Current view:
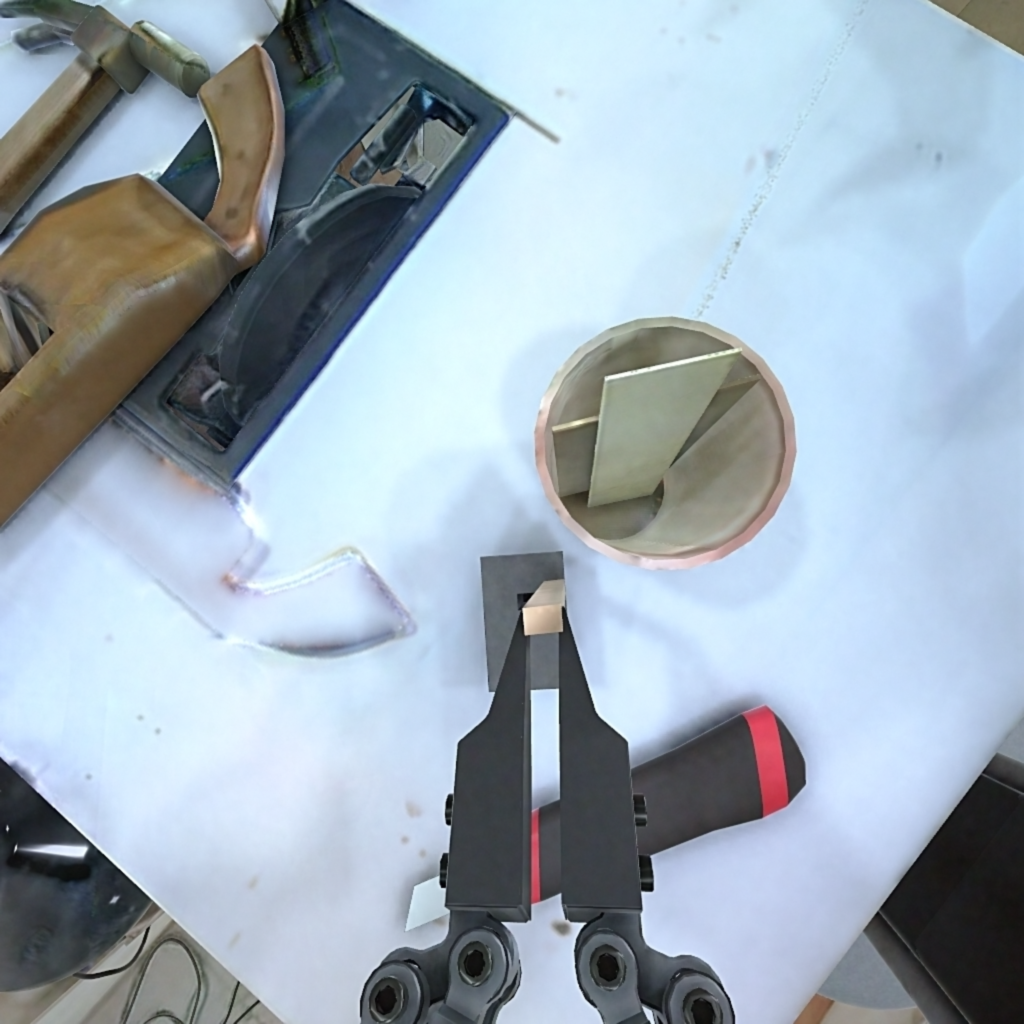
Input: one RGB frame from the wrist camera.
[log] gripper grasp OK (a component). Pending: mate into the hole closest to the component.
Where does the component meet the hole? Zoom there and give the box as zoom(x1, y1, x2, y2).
zoom(490, 530, 620, 660)
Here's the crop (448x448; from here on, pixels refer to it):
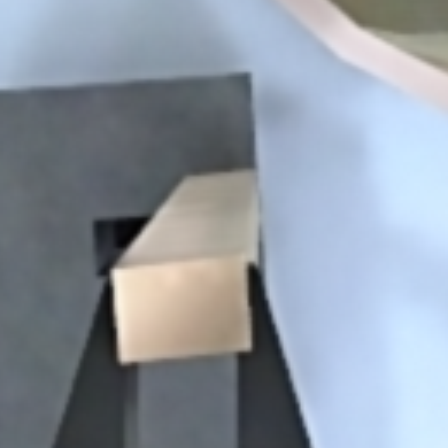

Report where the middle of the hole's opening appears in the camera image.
(133, 246)

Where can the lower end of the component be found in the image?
(223, 197)

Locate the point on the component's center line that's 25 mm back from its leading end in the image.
(216, 212)

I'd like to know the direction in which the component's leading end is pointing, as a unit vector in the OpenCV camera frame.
[0.10, 0.07, 0.99]

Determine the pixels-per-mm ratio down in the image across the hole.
8.2

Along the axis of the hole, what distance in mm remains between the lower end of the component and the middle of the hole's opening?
Hard to tell when looking along the axis: roughly 0 to 25 mm. A side view would settle it.

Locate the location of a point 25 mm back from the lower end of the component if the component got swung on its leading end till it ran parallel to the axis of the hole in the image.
(221, 212)

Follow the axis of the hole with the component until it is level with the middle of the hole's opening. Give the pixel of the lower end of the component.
(223, 195)

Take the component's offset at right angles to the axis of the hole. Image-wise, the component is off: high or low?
High

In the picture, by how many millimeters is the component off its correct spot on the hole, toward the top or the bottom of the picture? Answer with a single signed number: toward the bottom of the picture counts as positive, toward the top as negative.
-6.2 mm

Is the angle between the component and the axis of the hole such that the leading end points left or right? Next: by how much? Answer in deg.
Right, 1.2°

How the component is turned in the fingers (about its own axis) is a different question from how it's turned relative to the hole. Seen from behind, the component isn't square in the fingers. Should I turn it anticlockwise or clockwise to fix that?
clockwise

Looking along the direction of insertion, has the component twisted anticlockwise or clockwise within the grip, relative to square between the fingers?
anticlockwise

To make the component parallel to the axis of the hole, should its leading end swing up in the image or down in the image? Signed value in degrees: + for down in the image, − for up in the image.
0.1
